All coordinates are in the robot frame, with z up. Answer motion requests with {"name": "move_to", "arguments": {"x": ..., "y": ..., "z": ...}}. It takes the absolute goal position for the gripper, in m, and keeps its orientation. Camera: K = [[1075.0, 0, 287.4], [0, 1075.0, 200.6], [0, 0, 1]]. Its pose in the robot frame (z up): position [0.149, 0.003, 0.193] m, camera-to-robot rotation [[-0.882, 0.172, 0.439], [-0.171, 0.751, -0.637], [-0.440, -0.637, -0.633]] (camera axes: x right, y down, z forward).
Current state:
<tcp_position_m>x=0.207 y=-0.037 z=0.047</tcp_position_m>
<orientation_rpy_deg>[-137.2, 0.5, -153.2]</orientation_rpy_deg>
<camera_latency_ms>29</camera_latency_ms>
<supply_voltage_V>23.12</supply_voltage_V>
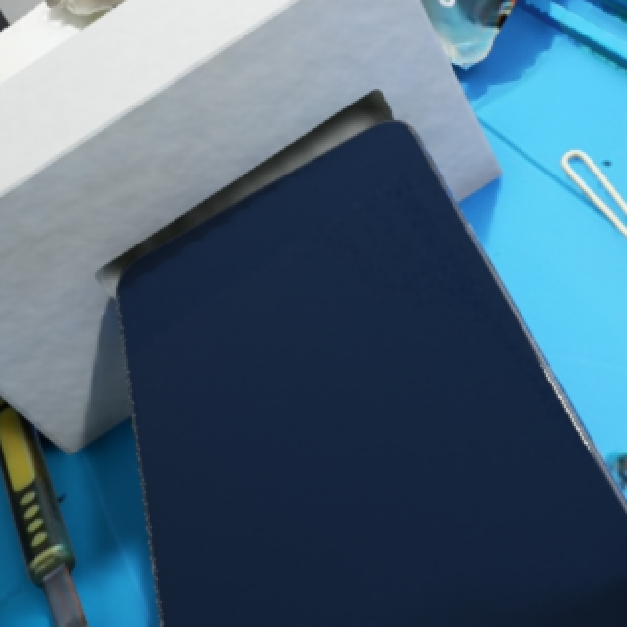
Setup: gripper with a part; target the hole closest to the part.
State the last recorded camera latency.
29 ms
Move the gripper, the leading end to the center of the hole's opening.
{"name": "move_to", "arguments": {"x": 0.215, "y": -0.044, "z": 0.042}}
